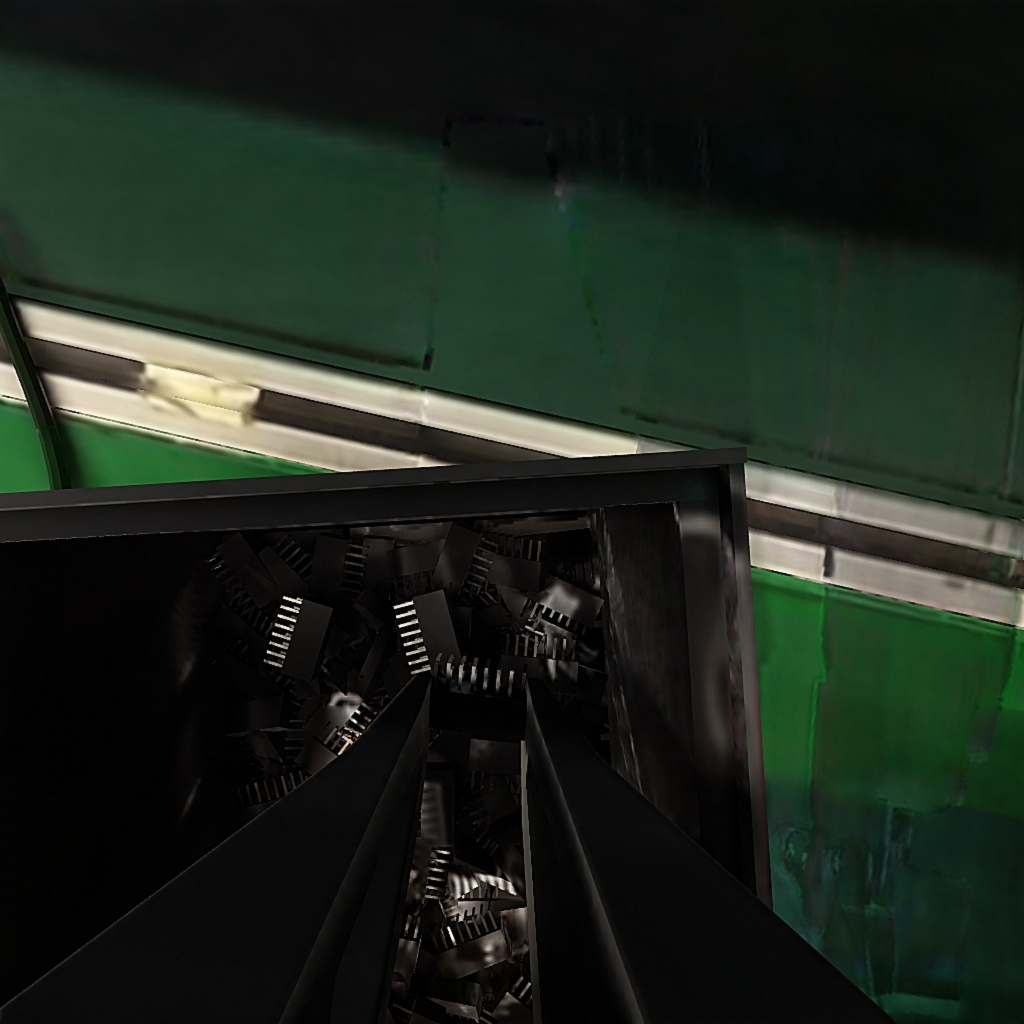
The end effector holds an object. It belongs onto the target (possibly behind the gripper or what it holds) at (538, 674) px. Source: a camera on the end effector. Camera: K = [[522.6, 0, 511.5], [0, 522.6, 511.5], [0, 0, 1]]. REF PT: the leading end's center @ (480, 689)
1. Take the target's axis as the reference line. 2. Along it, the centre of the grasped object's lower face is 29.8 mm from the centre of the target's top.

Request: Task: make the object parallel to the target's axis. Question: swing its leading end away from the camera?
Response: yes
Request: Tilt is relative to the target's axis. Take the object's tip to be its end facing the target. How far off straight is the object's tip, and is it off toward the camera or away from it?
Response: 11°, toward the camera
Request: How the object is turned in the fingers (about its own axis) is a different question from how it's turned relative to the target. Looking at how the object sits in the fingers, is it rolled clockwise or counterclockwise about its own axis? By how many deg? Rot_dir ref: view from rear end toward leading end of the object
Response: 1° clockwise
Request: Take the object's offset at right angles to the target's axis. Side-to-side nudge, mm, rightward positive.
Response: 13 mm
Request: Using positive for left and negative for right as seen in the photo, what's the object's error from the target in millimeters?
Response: +13 mm
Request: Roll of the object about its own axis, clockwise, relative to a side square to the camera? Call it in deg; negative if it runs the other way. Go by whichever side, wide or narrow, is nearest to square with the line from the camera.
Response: -11
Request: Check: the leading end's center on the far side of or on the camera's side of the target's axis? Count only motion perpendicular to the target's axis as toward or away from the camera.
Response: camera's side
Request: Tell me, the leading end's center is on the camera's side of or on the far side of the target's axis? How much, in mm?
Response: 5 mm to the camera's side
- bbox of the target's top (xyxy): [498, 654, 578, 694]
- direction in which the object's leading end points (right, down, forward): [0.09, -0.17, 0.98]
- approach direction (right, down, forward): [0.02, 0.01, 1.00]
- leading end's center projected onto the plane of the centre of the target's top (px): (489, 652)
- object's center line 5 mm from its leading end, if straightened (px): (478, 697)
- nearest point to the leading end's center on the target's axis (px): (542, 717)
